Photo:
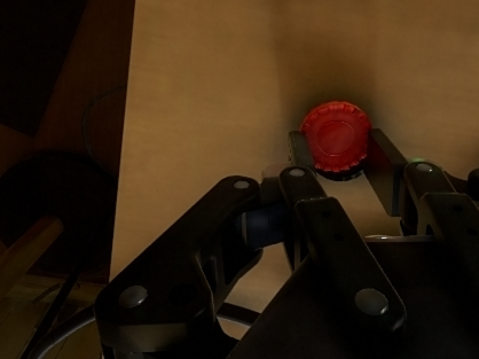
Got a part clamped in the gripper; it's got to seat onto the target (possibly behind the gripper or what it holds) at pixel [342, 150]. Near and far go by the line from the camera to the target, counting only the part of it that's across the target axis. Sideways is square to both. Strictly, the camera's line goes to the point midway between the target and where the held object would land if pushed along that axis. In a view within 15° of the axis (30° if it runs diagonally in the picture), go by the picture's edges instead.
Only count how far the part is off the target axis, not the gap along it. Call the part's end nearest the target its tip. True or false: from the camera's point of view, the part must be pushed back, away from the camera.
True
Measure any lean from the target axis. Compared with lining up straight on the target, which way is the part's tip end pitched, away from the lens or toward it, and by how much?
Toward the lens, 3.8°
